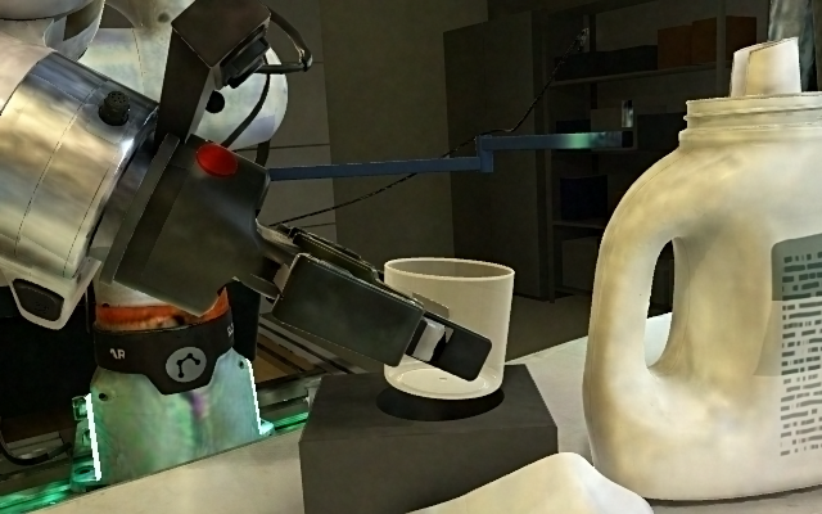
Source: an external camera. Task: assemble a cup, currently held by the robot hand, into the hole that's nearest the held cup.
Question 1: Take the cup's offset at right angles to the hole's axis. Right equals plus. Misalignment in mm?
2.0 mm
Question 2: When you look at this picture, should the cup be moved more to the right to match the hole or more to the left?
left
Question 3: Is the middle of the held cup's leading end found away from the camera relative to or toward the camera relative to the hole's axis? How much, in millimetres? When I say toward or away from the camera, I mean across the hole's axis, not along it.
Away, 4.8 mm
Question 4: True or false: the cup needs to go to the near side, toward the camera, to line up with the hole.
True
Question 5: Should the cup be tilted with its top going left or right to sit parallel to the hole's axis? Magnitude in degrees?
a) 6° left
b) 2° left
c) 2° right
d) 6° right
a
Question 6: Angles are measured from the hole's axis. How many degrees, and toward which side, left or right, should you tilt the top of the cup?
6 degrees, left
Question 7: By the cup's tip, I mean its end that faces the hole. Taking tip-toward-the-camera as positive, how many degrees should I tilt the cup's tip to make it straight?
-2 degrees
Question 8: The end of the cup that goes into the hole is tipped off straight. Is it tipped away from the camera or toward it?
toward
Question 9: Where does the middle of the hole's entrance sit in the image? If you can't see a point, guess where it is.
[439, 396]
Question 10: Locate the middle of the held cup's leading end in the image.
[442, 382]
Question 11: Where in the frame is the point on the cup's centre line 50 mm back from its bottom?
[448, 286]
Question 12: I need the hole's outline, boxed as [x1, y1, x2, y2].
[375, 376, 503, 421]
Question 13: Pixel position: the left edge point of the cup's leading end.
[386, 379]
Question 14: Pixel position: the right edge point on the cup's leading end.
[499, 385]
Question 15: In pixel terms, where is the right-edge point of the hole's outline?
[504, 393]
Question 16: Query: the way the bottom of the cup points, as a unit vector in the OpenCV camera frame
[-0.05, 0.99, 0.13]
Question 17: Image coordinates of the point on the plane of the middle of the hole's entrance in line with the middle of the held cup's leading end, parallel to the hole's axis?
[443, 393]
